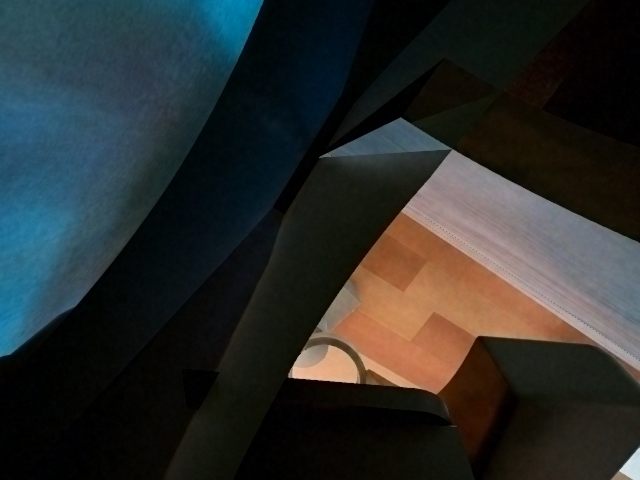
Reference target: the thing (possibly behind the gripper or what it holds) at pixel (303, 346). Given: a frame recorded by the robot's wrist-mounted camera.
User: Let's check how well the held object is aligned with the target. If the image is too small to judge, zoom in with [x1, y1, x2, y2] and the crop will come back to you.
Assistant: [220, 300, 380, 460]
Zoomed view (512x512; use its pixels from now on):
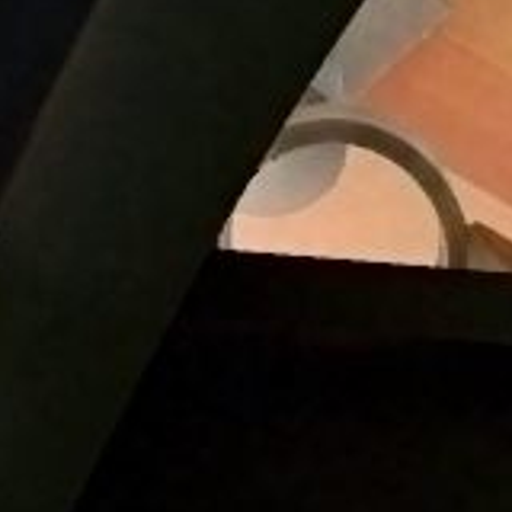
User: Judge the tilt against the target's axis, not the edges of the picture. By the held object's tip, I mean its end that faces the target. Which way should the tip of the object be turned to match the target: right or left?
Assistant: Left
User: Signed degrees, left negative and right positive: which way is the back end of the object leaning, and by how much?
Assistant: -3°
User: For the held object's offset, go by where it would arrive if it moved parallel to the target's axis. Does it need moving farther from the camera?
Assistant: No.
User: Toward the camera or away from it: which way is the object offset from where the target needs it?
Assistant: Away
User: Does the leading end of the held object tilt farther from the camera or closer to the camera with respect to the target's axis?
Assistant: Farther
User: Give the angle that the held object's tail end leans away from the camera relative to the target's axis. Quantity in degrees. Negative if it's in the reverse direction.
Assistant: -22
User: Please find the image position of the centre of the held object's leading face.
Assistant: [335, 232]
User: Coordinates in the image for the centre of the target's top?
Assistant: [266, 148]
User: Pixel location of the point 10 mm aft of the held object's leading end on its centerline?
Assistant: [333, 252]
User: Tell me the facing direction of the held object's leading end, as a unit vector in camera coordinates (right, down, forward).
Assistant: [0.03, 0.14, 0.99]
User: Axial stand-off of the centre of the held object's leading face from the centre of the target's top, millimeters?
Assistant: 19.4 mm
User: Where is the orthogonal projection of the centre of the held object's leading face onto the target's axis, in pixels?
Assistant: [263, 219]
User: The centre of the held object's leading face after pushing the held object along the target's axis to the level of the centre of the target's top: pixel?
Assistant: [330, 161]
